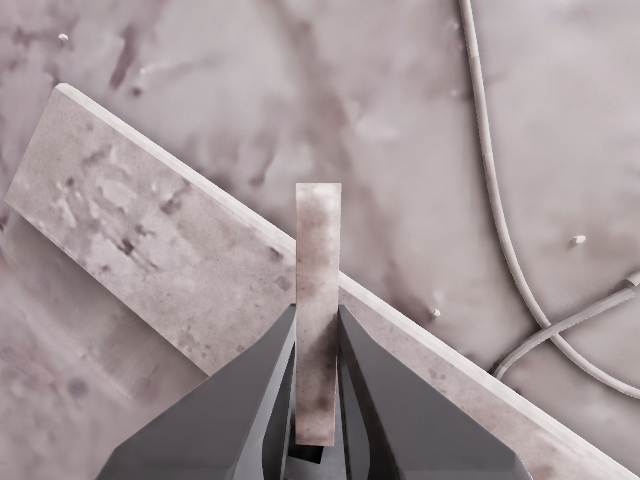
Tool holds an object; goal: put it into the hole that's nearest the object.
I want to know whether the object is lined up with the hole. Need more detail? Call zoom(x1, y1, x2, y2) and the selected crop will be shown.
zoom(190, 290, 380, 480)
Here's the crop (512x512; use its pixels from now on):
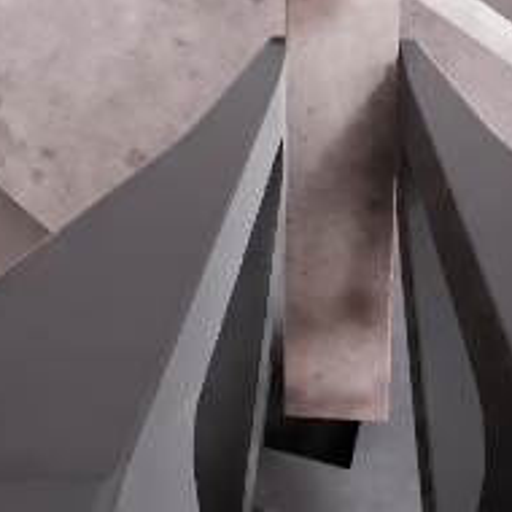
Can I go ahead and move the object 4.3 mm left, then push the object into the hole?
Not yet. Tilt the object's rear end 5 degrees right and 4 degrees to the far side, pivoting on its leading end. Twist it 9 degrees clockwise, as seen from its rear end. Then make that move, and push it straight in.
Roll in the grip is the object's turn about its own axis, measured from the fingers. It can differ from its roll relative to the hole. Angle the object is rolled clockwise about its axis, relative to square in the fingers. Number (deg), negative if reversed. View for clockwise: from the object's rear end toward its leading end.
2
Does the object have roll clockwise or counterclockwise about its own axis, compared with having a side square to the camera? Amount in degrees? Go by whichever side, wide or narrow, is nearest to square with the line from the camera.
2 degrees clockwise
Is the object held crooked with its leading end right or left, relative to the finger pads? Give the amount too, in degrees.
0 degrees
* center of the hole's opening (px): (307, 411)
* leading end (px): (338, 378)
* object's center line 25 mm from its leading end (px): (340, 240)
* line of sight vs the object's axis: 46 degrees
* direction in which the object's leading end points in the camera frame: [-0.02, 0.99, 0.17]
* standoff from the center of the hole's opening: 6.4 mm
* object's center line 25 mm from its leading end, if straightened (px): (355, 234)
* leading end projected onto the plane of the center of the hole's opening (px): (334, 414)
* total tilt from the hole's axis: 7 degrees
